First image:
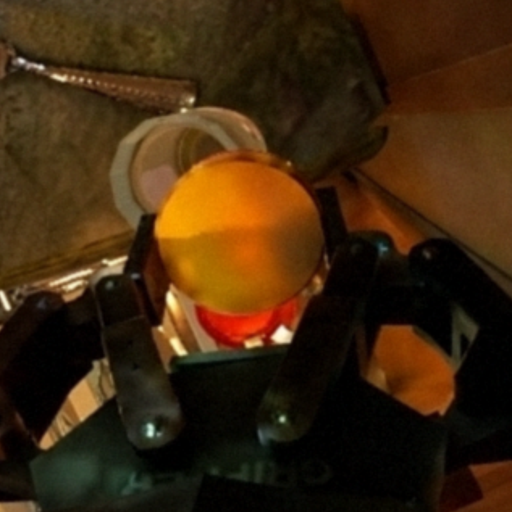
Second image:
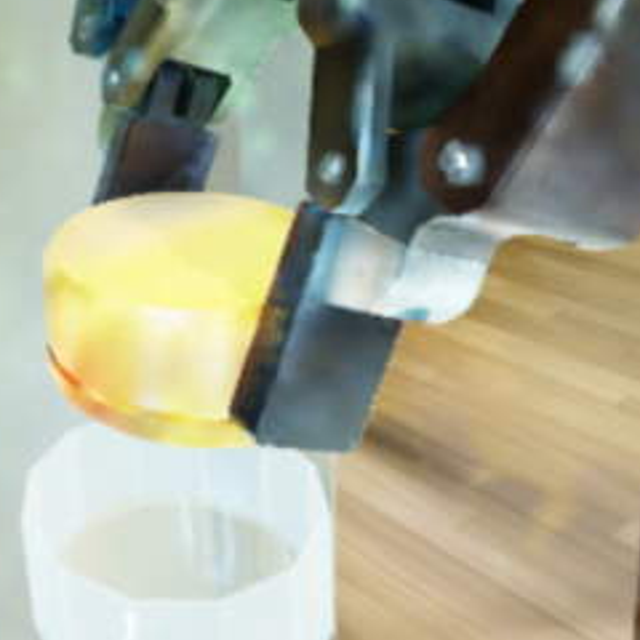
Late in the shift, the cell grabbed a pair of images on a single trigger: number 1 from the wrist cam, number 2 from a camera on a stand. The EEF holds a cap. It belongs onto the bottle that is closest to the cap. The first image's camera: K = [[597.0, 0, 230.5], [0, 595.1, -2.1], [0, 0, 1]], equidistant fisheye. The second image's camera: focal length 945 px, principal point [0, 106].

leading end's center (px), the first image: [243, 224]
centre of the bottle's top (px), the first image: [174, 180]
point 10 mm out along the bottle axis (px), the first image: [169, 183]
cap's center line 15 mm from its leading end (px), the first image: [240, 233]
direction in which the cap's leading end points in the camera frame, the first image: [0.08, 0.16, 0.98]
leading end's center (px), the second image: [192, 362]
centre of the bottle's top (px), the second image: [170, 492]
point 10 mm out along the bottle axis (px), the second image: [166, 437]
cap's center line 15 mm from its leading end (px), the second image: [190, 288]
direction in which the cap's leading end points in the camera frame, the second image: [0.08, 0.96, 0.26]
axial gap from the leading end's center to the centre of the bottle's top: 6.1 mm
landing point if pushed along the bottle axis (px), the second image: [194, 391]
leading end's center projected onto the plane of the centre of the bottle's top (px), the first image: [244, 221]
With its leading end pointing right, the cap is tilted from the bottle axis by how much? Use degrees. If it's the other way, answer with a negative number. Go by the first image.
0
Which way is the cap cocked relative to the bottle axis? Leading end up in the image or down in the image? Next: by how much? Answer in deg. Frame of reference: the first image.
2° up
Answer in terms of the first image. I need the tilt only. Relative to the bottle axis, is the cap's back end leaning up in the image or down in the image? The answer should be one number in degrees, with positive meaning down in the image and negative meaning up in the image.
2
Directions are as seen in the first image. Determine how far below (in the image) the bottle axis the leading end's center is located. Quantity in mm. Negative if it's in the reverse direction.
14.2
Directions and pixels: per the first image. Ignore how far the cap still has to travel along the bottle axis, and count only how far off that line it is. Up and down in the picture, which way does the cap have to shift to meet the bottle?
Up
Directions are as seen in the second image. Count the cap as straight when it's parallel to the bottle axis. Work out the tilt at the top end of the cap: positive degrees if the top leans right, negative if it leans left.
+2°
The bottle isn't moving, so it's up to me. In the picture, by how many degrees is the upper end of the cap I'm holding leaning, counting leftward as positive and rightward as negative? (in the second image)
-2°
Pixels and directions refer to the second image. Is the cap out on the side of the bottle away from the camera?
Yes
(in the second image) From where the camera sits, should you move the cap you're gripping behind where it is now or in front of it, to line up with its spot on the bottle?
In front
